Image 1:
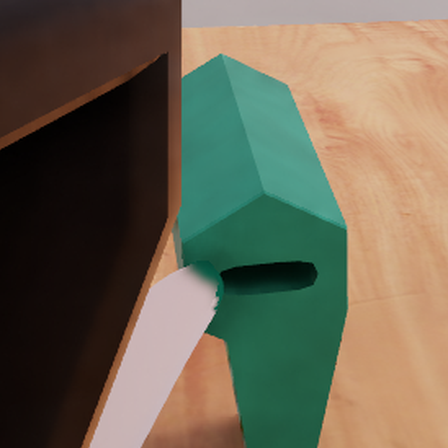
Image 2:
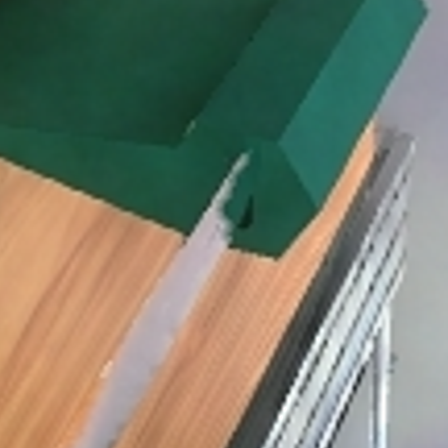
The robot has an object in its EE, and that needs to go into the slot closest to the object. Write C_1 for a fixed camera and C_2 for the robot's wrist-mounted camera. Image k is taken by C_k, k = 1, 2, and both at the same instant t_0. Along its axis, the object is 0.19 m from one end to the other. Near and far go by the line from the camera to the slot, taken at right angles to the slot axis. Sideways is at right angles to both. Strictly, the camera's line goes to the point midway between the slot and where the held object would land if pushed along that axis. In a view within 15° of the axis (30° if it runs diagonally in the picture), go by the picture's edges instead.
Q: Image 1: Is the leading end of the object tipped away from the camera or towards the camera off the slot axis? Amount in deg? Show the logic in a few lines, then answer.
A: Leading end at [203, 263]
30 mm back along its center line: [149, 344]
If it were straight, that would be at [225, 373]
The difference has a component of 39.1 px towards the camera
At about 7.04 px/mm, that's 39.1 / 7.04 = 5.6 mm
Its back end leans asin(5.6 / 30) = 11° that way, so its leading end points away from the camera
Final answer: away, 11 degrees

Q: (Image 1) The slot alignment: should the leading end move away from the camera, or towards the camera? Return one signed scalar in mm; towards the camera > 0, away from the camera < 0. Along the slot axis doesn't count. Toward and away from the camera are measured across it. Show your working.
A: Image 1: leading end at [203, 263], slot at [267, 278]
Image 2: leading end at [258, 159], slot at [237, 193]
Let g be the gap along the axis, d the offset away from image 1's camera, and s the offset to the right in image 1
s ≈ -8.3 mm
In image 1 it looks -4.4 mm out along the axis: 0.48 g + 0.88 d + 0.04 s = -4.4
In image 2 it looks -6.1 mm out along the axis: 0.69 g + 0.41 d + 0.6 s = -6.1
Solving: g = 1.7 mm, d = -5.5 mm
Final answer: -5.5

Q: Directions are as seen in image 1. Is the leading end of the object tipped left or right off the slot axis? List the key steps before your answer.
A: Leading end at [203, 263]
30 mm back along its center line: [149, 344]
If it were straight, that would be at [225, 373]
The difference has a component of 66.3 px left
At about 8.34 px/mm, that's 66.3 / 8.34 = 7.9 mm
Its back end leans asin(7.9 / 30) = 15° that way, so its leading end points right
Final answer: right
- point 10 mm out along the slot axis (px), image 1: [276, 311]
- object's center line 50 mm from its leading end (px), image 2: [176, 295]
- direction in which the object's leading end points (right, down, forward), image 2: [0.12, -0.29, 0.95]
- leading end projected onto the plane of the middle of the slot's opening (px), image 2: [262, 152]
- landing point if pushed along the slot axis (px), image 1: [202, 257]

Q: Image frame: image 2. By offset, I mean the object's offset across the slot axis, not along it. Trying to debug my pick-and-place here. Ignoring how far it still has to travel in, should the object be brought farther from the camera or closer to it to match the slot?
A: Farther

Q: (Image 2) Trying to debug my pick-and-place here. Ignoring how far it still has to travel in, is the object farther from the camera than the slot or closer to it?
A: Closer
